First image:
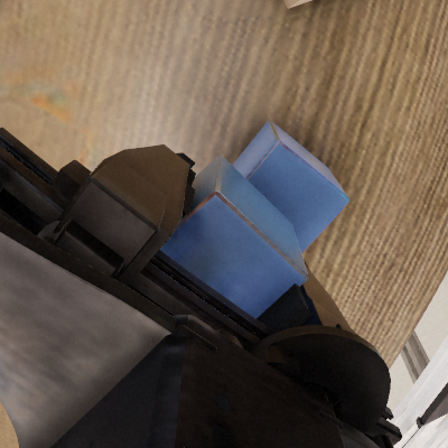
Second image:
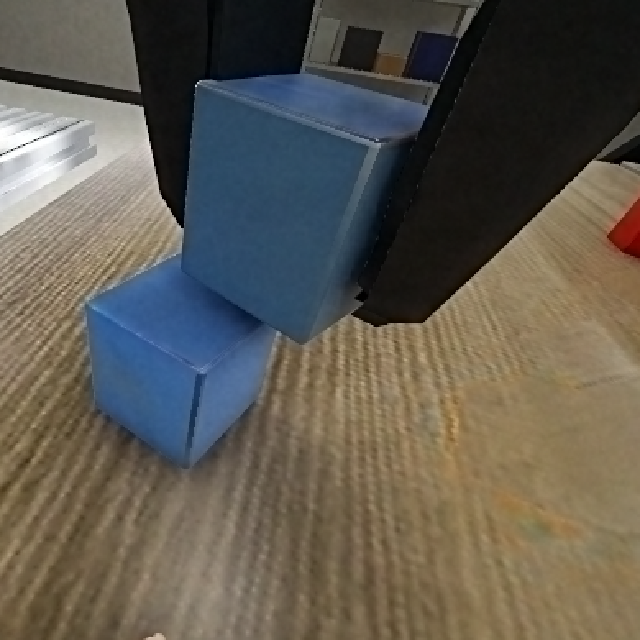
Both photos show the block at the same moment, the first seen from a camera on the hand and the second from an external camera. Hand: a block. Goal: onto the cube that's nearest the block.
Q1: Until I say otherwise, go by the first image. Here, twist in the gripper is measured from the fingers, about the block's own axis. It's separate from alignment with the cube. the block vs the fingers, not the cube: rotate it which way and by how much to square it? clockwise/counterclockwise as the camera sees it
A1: counterclockwise, 5°
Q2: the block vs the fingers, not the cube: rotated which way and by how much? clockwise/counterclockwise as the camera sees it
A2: clockwise, 5°
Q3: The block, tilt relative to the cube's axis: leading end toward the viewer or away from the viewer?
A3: Away
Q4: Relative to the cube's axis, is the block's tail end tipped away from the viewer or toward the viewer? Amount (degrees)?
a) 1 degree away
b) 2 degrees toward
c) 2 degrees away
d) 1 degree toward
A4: b
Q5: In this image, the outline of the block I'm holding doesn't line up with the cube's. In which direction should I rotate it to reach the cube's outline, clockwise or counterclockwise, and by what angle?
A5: Counterclockwise, 7°.
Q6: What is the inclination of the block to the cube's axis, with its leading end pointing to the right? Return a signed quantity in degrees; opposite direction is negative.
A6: 0
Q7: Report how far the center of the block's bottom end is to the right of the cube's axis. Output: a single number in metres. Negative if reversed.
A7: -0.0184
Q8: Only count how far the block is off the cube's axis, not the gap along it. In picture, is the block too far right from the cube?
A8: No
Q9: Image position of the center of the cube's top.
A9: [283, 210]
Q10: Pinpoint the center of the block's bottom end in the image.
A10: [219, 224]
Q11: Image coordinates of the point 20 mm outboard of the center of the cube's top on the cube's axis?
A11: [291, 243]
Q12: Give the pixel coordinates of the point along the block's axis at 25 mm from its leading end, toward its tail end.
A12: [216, 268]
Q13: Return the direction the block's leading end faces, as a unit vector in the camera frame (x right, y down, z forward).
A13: [0.06, -0.36, 0.93]
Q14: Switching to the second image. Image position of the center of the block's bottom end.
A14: [283, 280]
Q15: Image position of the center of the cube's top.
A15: [188, 300]
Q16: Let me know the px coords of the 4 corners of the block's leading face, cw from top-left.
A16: [177, 270], [267, 232], [384, 290], [305, 350]
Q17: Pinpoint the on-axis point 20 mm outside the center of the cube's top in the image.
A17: [199, 194]
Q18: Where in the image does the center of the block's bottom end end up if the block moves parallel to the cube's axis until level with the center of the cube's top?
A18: [277, 303]
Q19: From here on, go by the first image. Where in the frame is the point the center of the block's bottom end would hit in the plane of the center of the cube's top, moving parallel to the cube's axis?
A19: [220, 216]
